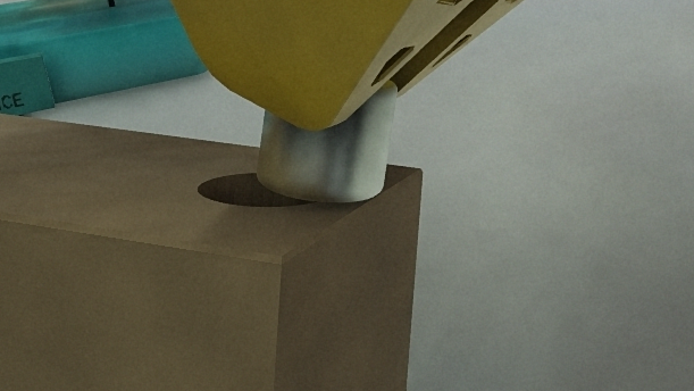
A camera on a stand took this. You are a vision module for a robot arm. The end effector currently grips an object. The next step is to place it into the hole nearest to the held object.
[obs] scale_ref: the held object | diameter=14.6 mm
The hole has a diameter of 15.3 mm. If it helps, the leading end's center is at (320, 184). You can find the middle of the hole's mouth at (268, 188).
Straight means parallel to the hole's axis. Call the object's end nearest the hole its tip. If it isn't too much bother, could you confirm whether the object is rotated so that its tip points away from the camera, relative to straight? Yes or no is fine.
Yes
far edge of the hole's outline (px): (271, 172)
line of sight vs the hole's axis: 75°
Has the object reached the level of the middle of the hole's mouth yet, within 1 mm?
yes
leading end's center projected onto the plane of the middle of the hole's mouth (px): (319, 190)
